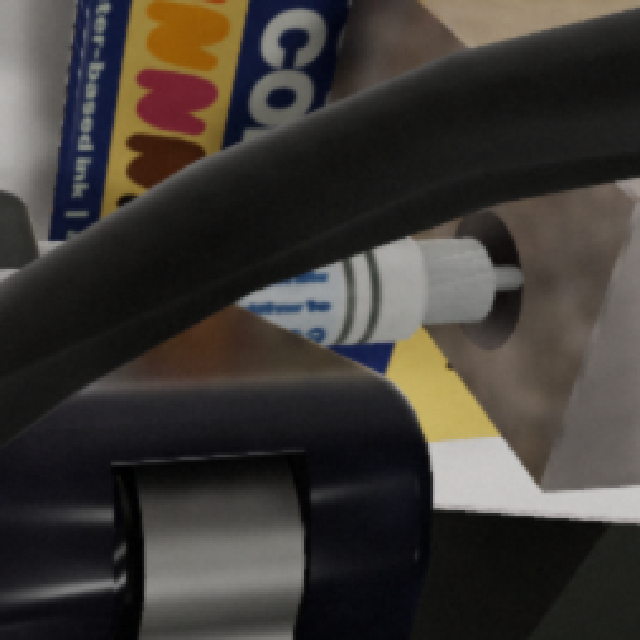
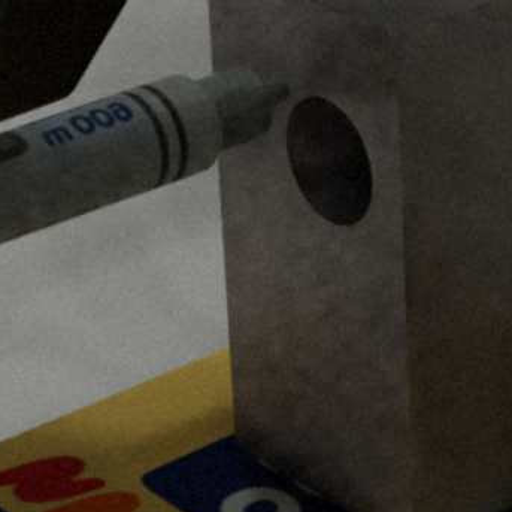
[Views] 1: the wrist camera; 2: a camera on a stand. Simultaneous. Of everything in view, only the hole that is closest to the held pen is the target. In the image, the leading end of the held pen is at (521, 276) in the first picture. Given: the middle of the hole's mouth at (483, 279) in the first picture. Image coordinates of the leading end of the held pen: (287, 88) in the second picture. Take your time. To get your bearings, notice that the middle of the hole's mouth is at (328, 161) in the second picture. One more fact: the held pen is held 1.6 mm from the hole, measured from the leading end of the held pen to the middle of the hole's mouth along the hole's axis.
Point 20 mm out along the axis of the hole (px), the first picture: (364, 282)
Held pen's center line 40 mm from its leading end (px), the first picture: (262, 290)
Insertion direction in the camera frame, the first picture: [0.96, 0.02, 0.27]
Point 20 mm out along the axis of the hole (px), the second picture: (229, 198)
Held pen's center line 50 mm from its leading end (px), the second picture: (31, 177)
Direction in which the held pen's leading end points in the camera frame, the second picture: [0.76, -0.29, 0.58]
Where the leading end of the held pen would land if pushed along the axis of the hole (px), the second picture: (295, 86)
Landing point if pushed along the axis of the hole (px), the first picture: (531, 276)
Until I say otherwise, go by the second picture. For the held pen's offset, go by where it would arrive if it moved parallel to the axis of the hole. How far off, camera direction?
1.6 mm too far from the camera.
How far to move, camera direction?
1.6 mm toward the camera.
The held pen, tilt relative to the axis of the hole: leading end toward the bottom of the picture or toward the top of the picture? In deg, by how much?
0 degrees
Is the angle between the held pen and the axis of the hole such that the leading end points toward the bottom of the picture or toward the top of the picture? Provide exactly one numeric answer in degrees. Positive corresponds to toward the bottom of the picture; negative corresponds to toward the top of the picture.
0
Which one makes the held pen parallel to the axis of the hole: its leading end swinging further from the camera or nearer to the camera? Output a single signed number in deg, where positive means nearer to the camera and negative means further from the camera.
2
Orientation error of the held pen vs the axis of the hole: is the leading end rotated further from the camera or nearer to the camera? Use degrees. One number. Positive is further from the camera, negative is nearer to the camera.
2
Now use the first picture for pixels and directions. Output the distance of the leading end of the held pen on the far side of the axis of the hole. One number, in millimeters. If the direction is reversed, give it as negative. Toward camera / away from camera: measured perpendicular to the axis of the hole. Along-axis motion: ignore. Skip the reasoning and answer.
-13.1
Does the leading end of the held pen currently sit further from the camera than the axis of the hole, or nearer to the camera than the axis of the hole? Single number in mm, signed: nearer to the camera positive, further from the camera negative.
13.1
